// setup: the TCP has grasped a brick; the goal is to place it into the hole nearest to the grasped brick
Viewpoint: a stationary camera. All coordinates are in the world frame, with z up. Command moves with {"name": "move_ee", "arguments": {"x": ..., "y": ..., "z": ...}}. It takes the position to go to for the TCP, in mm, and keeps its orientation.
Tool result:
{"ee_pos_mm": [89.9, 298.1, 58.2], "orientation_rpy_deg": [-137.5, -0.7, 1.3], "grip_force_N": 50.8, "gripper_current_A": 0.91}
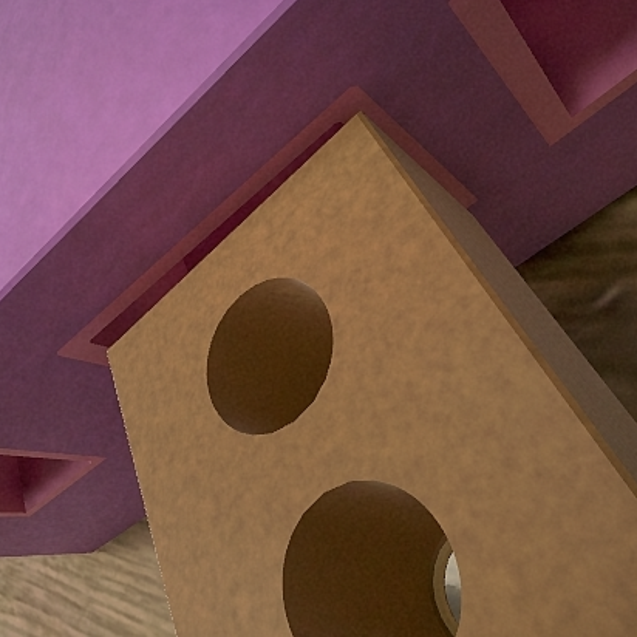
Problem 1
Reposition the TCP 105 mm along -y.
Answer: {"name": "move_ee", "arguments": {"x": 89.9, "y": 193.1, "z": 58.2}}
